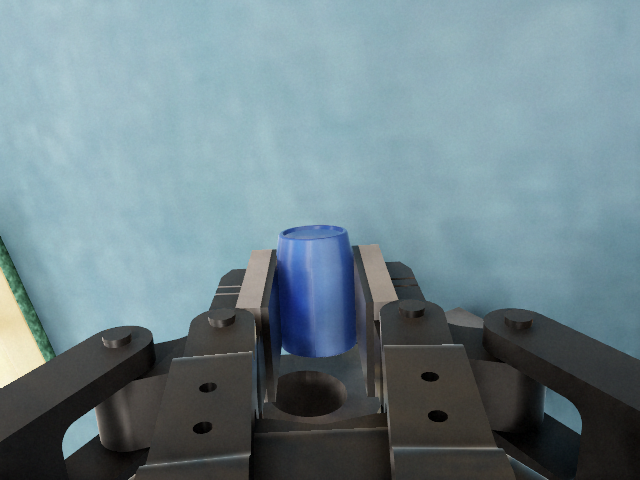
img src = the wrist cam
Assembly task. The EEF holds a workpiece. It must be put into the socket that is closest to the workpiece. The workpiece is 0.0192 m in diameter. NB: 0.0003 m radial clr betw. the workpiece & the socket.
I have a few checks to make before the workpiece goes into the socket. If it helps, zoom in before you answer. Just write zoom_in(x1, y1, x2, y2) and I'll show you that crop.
zoom_in(150, 140, 480, 470)
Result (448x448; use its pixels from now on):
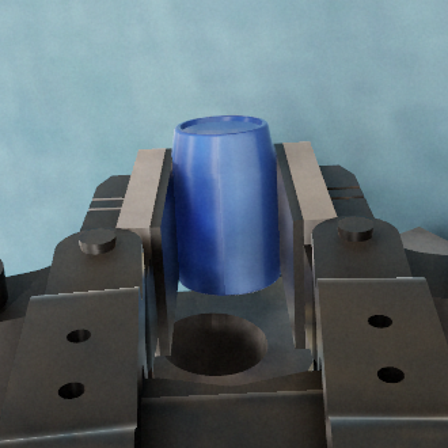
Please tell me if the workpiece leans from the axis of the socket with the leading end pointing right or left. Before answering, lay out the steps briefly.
Leading end at (229, 275)
20 mm back along its center line: (223, 172)
If it were straight, that would be at (233, 177)
The difference has a component of 9.1 px left
At about 5.55 px/mm, that's 9.1 / 5.55 = 1.6 mm
Its rear end leans asin(1.6 / 20) = 5° that way, so its leading end points right
Answer: Right
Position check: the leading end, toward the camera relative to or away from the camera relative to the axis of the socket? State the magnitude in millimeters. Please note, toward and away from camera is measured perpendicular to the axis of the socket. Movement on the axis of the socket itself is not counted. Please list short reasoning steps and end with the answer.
Leading end at (229, 275), socket at (214, 342)
Gap along the axis ≈ 10.6 mm
Pushed straight in, it lands at (228, 323)
Its miss has a component of 19.2 px away from the camera
Scale that way ≈ 3.05 px/mm
Offset = 19.2 / 3.05 = 6.3 mm
Answer: Away, 6.3 mm
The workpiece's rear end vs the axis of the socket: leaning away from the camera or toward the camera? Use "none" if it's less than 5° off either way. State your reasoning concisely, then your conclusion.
Leading end at (229, 275)
20 mm back along its center line: (223, 172)
If it were straight, that would be at (233, 177)
The difference has a component of 5.9 px away from the camera
At about 2.19 px/mm, that's 5.9 / 2.19 = 2.7 mm
Its rear end leans asin(2.7 / 20) = 8° that way, so its leading end points toward the camera
Answer: Away
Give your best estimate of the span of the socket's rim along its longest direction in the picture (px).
107 px
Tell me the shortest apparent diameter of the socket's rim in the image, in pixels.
63 px
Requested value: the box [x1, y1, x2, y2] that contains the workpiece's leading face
[178, 256, 280, 296]
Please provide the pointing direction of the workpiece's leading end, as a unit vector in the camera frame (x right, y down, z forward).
[0.05, 0.97, 0.22]
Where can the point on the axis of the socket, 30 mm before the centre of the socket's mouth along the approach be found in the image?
(218, 194)
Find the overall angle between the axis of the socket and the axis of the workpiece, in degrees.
9°
